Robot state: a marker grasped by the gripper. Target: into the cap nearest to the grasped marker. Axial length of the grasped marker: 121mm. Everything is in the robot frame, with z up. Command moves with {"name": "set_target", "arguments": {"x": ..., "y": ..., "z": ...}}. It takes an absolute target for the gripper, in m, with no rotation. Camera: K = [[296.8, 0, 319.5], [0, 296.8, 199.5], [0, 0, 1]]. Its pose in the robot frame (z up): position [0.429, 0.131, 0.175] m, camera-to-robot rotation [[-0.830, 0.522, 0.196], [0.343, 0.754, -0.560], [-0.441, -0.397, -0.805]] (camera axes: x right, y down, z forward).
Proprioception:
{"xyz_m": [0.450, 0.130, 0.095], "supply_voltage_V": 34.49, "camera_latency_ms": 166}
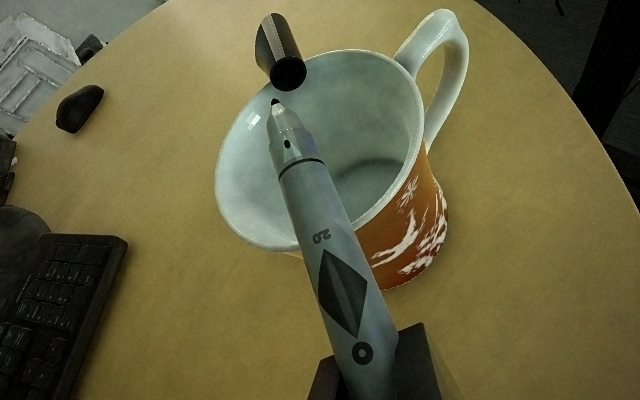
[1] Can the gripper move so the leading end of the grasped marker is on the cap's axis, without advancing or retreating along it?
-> {"name": "set_target", "arguments": {"x": 0.443, "y": 0.130, "z": 0.085}}
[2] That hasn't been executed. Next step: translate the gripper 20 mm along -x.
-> {"name": "set_target", "arguments": {"x": 0.430, "y": 0.130, "z": 0.095}}
